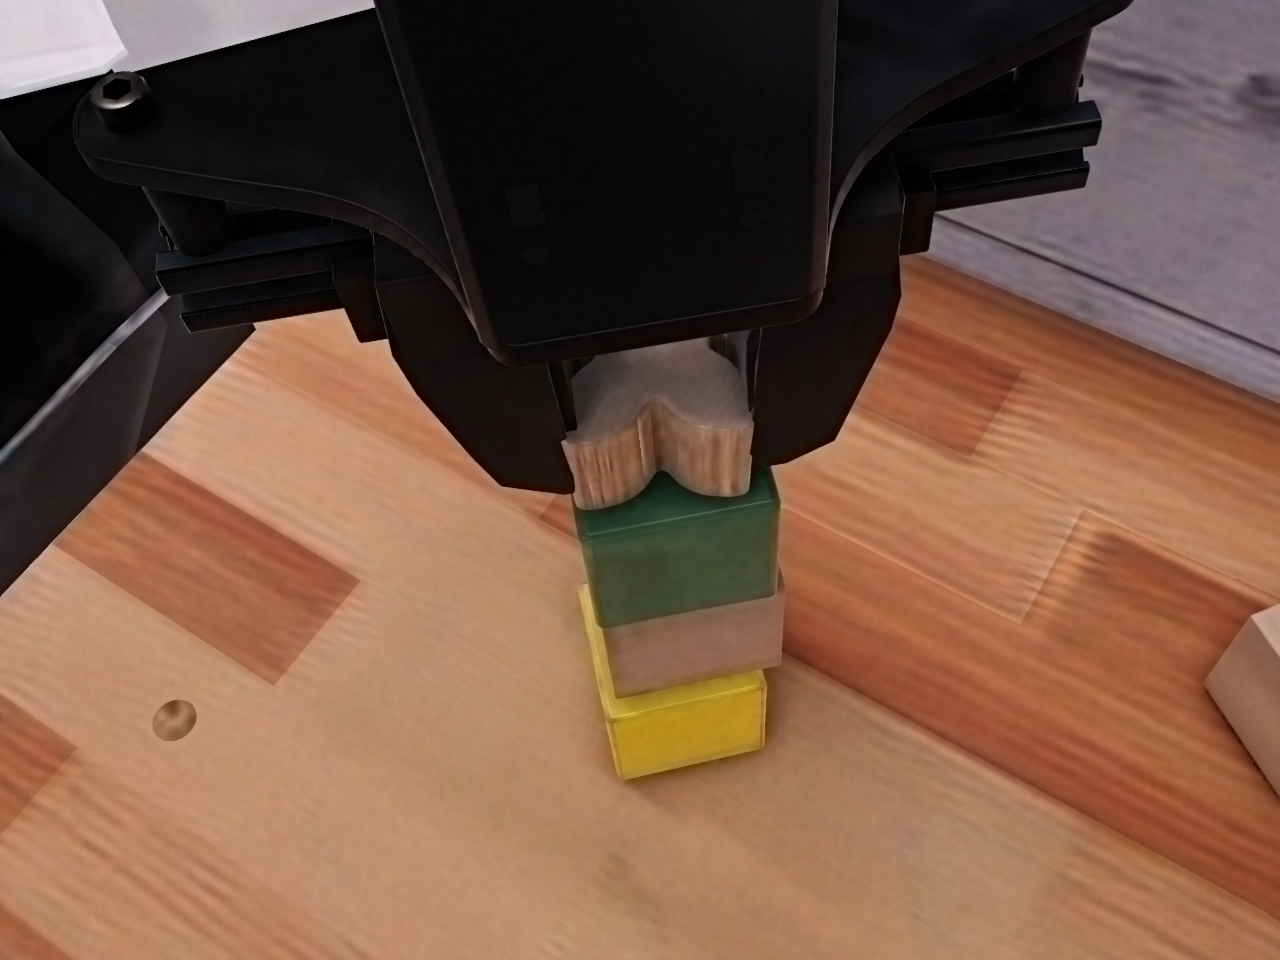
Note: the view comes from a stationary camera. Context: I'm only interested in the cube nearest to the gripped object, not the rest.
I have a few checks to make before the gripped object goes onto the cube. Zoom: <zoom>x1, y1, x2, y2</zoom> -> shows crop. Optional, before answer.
<zoom>460, 260, 840, 640</zoom>
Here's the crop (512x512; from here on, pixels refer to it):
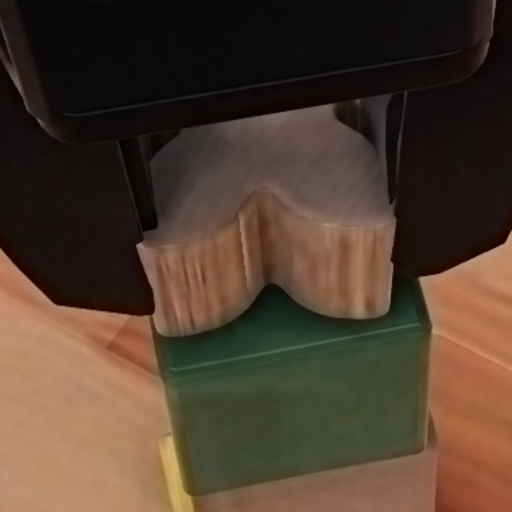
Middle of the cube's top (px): (271, 239)
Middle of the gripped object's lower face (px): (265, 221)
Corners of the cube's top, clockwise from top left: (119, 157), (373, 109), (436, 328), (160, 381)
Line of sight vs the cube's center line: 34 degrees
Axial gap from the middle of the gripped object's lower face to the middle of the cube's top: 4 mm
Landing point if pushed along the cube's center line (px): (267, 240)
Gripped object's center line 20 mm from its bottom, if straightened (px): (255, 102)
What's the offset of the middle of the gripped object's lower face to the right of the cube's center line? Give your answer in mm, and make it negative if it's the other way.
0
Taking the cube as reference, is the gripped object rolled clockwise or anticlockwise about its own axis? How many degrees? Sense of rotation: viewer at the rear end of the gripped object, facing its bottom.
Clockwise, 6 degrees
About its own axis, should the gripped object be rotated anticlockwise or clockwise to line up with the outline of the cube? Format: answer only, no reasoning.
Anticlockwise
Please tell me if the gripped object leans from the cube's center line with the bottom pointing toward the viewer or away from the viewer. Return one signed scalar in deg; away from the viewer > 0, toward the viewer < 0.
11
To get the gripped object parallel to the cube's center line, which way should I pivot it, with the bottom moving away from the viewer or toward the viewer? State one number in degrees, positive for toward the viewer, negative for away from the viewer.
11
